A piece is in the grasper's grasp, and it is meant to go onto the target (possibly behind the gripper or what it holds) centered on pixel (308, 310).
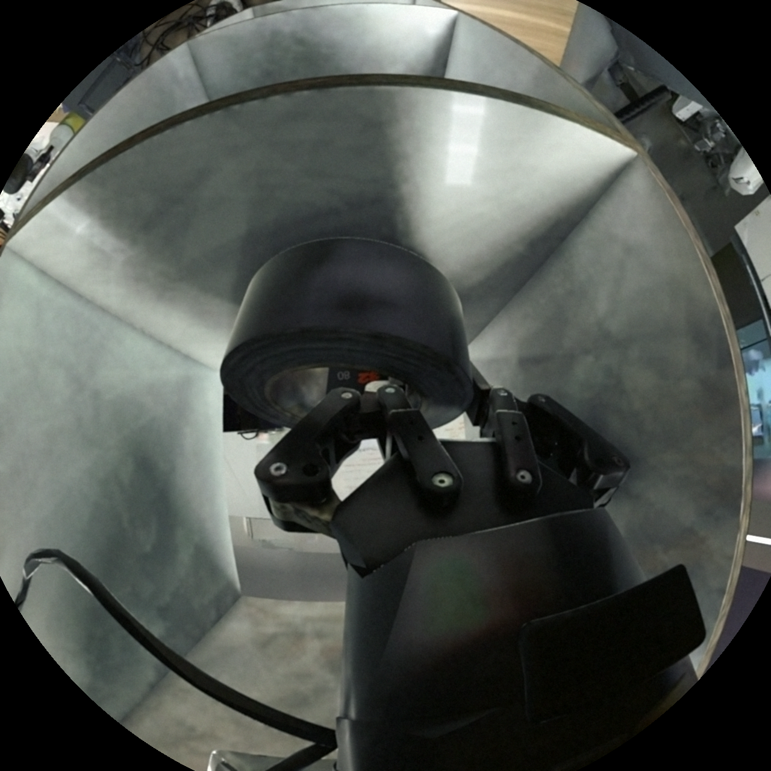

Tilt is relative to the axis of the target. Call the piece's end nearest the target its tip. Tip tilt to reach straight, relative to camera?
14° toward the camera.

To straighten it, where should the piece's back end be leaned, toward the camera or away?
It should be leaned away from the camera.

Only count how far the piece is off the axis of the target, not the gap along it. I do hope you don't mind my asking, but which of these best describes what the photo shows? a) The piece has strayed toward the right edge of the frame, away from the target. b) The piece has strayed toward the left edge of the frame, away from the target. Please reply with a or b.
a

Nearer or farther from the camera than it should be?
nearer

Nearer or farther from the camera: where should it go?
farther

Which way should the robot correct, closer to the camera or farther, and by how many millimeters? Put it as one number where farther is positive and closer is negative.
+24.5 mm

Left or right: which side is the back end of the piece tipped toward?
Left

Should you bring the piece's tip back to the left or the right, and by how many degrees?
The left, 8°

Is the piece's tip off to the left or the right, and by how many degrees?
The right, 8°
